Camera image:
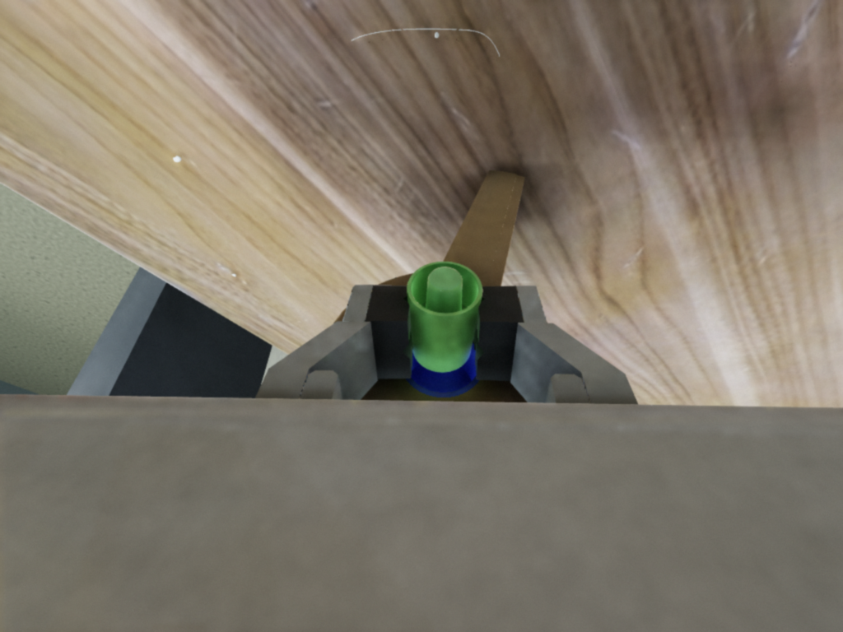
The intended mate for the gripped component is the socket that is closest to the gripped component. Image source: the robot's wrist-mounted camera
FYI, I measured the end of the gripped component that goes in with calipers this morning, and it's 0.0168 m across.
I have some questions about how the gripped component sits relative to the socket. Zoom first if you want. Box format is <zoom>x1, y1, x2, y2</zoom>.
<zoom>350, 250, 520, 420</zoom>
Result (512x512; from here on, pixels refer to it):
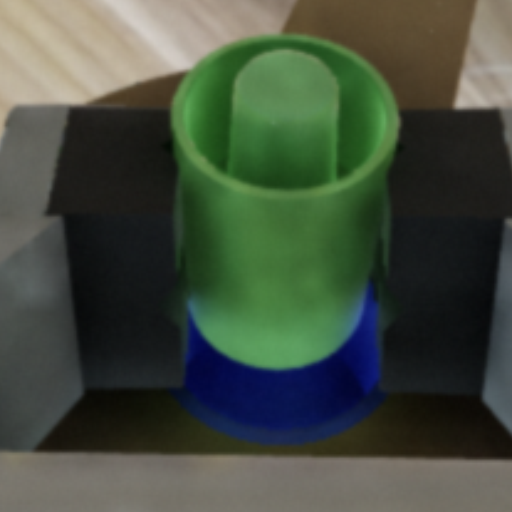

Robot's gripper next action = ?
Move the gripped component 2.4 mm toward the viewer. Then guide it straight in.

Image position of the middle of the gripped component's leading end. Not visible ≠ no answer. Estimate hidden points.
[275, 295]

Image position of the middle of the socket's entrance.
[277, 327]

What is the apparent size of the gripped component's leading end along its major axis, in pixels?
177 px

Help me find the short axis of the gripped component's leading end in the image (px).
144 px

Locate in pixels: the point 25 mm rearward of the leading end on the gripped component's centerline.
[285, 101]

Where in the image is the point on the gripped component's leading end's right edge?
[364, 303]

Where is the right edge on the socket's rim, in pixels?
[390, 339]

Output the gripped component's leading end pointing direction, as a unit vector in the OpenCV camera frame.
[0.00, 0.64, 0.77]

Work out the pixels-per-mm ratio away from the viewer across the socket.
9.5

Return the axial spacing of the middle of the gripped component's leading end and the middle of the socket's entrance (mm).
1.4 mm

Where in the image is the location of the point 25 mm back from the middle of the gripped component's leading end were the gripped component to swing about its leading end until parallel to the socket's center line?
[292, 109]

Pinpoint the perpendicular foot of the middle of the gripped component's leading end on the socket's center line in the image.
[277, 319]

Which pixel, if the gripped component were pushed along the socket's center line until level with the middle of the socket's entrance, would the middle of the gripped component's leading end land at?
[274, 304]
